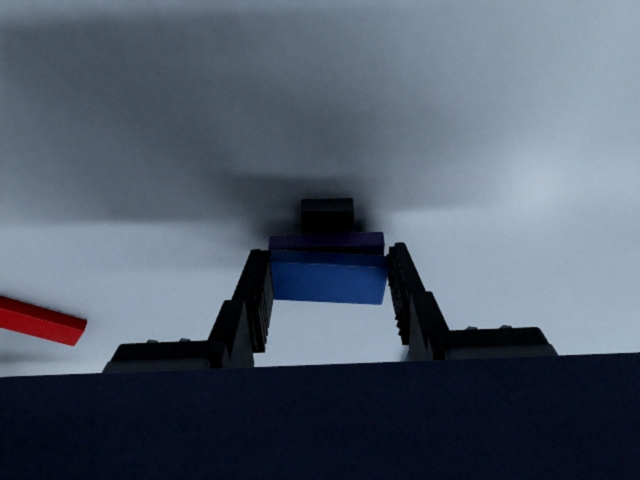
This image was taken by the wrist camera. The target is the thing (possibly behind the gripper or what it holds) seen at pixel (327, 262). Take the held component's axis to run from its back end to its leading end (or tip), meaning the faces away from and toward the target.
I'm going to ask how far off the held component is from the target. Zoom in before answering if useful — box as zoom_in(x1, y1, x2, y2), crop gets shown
zoom_in(250, 150, 480, 380)
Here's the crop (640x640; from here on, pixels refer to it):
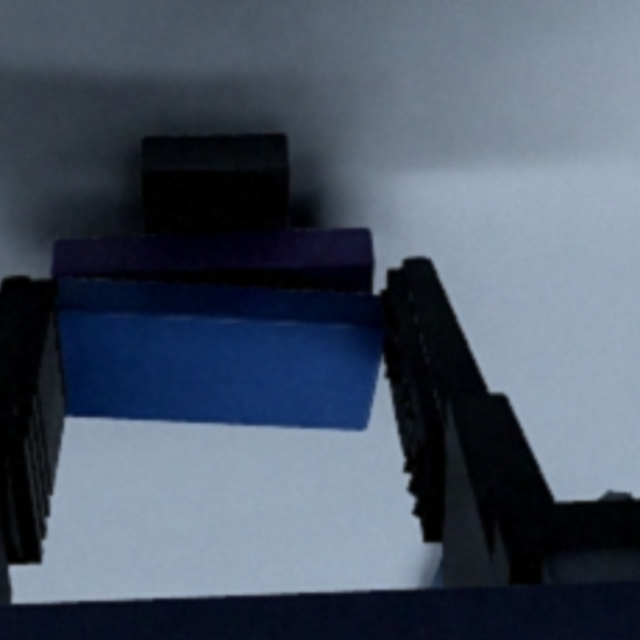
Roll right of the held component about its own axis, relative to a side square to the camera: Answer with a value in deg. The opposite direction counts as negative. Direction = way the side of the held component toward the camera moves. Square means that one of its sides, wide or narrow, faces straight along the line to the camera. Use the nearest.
+5
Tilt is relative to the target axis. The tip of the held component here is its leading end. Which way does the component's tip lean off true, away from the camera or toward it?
Away
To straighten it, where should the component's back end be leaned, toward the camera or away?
It should be leaned away from the camera.
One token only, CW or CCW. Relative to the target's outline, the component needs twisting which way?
CCW
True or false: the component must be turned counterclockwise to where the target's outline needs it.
True
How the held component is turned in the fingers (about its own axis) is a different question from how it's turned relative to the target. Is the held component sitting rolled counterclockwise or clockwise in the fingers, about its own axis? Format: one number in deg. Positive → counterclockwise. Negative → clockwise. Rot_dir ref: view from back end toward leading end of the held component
-7
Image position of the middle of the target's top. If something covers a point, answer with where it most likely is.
(214, 313)
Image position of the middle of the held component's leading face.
(214, 339)
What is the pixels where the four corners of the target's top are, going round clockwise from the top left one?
(46, 273), (377, 262), (370, 351), (65, 361)
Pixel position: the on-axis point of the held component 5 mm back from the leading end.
(215, 364)
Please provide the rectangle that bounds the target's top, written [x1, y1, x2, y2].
[46, 262, 377, 361]
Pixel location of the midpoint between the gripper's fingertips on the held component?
(218, 322)
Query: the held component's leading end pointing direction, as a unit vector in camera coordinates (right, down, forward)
[0.00, -0.61, 0.79]
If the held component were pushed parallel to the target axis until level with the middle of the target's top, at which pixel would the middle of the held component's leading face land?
(214, 314)
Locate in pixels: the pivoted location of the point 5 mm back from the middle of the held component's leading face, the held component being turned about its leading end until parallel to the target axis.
(215, 369)
